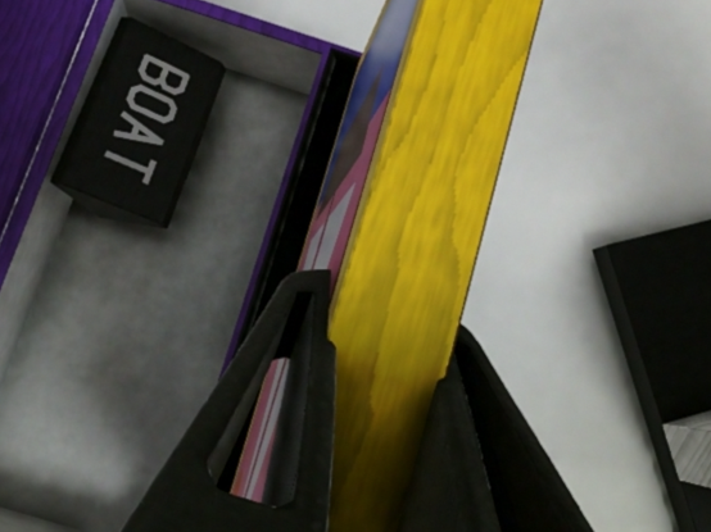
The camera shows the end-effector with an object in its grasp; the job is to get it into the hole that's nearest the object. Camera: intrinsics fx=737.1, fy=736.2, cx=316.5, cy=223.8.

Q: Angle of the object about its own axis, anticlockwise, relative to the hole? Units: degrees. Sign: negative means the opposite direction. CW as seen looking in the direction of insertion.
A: 1
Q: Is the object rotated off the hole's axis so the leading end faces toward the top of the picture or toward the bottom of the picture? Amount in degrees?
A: 3° up
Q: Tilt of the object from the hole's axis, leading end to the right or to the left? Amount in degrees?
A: 1° right
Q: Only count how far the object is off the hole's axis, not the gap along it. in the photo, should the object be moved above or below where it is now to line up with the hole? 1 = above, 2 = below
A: 1
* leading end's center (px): (307, 326)
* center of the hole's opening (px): (293, 314)
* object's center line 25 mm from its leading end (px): (315, 325)
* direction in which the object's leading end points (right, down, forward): [-0.10, 0.14, 0.98]
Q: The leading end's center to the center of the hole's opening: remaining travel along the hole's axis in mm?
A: Can't tell exactly from nearly end-on: about 0 to 22 mm. A side view would help.
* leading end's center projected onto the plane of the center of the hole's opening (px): (303, 328)
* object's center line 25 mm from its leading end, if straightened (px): (316, 321)
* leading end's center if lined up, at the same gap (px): (297, 312)
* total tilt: 3°
